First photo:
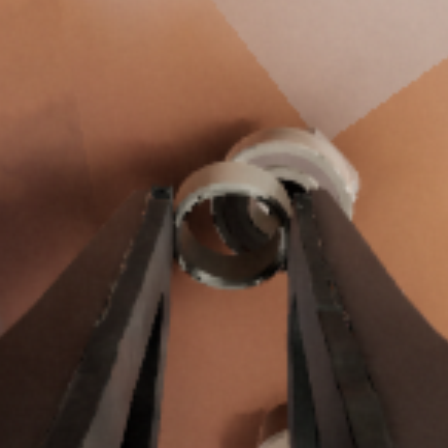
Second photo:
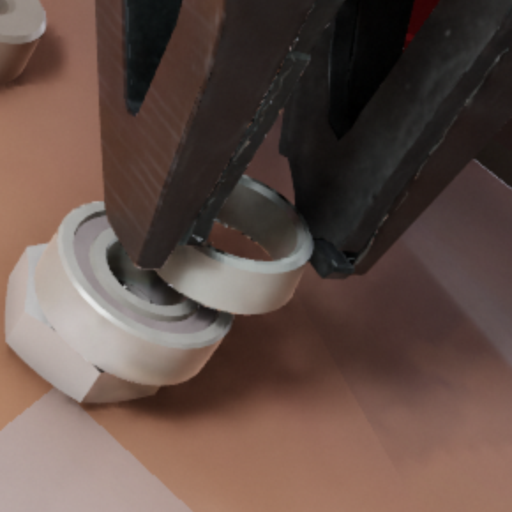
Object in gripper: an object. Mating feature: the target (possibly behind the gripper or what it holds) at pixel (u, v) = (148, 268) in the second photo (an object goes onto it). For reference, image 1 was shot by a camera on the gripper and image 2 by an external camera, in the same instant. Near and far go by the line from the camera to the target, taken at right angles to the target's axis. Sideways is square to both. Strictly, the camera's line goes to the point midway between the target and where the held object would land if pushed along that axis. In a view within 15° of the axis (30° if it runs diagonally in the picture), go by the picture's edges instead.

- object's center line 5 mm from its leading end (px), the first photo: (231,231)
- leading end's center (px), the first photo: (232,212)
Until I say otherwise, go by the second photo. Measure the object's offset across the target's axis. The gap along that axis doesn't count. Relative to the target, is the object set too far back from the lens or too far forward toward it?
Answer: Too far back from the lens, 4.0 mm.
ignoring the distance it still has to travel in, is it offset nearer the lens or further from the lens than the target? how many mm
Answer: further from the lens, 4.0 mm
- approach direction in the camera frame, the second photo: [-0.34, 0.75, 0.57]
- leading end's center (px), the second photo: (216,263)
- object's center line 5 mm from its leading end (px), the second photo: (231,228)
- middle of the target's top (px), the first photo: (280,210)
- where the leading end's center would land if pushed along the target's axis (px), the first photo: (234,203)
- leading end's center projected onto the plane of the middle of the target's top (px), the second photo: (205,280)
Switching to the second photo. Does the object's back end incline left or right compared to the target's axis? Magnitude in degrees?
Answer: 8 degrees left
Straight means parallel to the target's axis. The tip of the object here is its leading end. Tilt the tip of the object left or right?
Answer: Left
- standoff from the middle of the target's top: 2.7 mm
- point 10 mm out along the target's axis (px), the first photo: (276,243)
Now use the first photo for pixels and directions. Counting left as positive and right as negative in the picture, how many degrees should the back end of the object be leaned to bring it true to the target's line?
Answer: 7°
